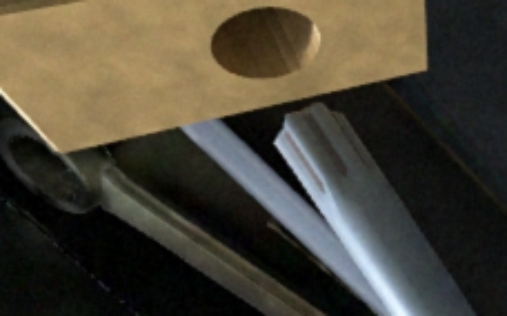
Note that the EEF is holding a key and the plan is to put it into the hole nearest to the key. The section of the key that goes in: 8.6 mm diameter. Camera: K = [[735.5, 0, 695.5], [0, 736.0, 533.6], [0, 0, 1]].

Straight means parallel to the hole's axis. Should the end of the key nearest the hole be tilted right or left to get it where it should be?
right

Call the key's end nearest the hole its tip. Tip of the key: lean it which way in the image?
Right

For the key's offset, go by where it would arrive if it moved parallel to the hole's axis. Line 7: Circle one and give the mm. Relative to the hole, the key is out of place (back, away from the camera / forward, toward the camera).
Back, away from the camera, 1.9 mm

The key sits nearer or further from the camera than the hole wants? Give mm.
Further, 1.9 mm.

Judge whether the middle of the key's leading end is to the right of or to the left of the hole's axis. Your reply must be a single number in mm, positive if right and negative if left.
0.2
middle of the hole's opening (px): (267, 45)
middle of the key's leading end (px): (306, 123)
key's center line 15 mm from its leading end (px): (382, 237)
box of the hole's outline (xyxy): [210, 6, 320, 78]
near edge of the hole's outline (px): (250, 9)
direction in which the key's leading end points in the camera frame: [-0.53, -0.83, -0.16]
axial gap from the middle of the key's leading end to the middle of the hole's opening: 8.2 mm
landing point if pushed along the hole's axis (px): (273, 55)
